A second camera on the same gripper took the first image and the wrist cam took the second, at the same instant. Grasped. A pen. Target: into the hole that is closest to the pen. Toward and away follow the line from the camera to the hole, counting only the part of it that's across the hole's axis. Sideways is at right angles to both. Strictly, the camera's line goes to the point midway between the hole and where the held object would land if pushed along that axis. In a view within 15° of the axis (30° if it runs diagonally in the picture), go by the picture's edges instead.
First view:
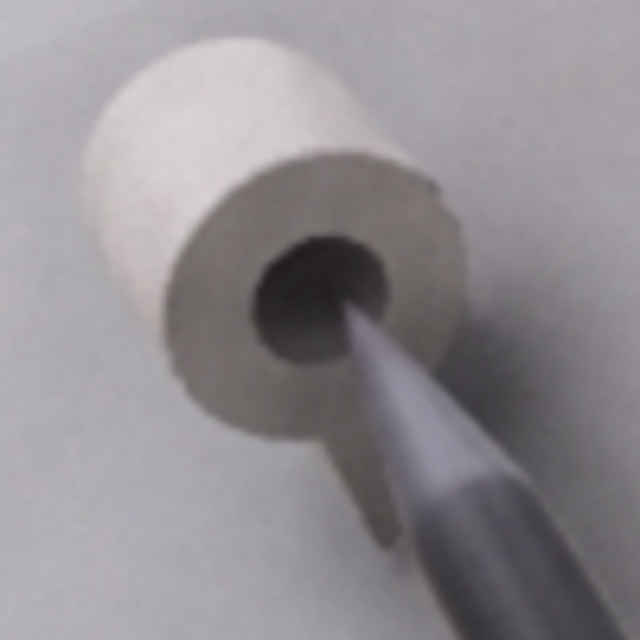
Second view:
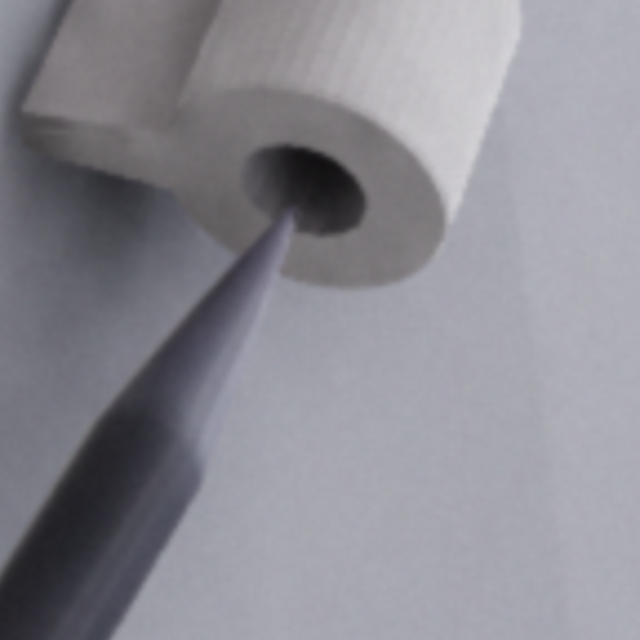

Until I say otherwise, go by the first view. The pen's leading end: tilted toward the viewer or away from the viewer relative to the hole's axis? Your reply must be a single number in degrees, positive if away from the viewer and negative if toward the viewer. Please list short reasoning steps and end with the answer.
Leading end at (346, 305)
30 mm back along its center line: (505, 578)
If it were straight, that would be at (520, 527)
The difference has a component of 33.7 px away from the viewer
At about 12.71 px/mm, that's 33.7 / 12.71 = 2.7 mm
Its rear end leans asin(2.7 / 30) = 5° that way, so its leading end points toward the viewer
Answer: -5
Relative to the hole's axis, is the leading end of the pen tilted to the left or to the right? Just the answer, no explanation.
Right
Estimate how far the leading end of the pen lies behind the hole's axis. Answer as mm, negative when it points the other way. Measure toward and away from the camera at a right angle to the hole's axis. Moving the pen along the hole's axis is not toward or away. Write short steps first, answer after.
The first view: leading end at (346, 305), hole at (321, 301)
The second view: leading end at (292, 210), hole at (303, 190)
Let g be the gap along the axis, d the offset away from the first view's camera, and s the offset to the right in the first view
s ≈ 1.2 mm
In the first view it looks 1.3 mm out along the axis: 0.54 g + 0.84 d - 0.01 s = 1.3
In the second view it looks 1.6 mm out along the axis: 0.79 g + 0.33 d + 0.52 s = 1.6
Solving: g = 0.8 mm, d = 1.0 mm
Answer: 1.0
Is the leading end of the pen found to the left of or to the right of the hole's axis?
Right
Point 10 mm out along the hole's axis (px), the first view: (372, 367)
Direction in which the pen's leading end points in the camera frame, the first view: [-0.41, -0.61, 0.68]
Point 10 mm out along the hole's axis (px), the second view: (262, 292)
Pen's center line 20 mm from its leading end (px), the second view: (179, 401)
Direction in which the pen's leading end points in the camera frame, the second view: [0.42, -0.66, 0.62]
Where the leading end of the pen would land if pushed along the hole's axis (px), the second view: (296, 201)
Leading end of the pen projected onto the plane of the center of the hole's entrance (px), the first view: (342, 300)
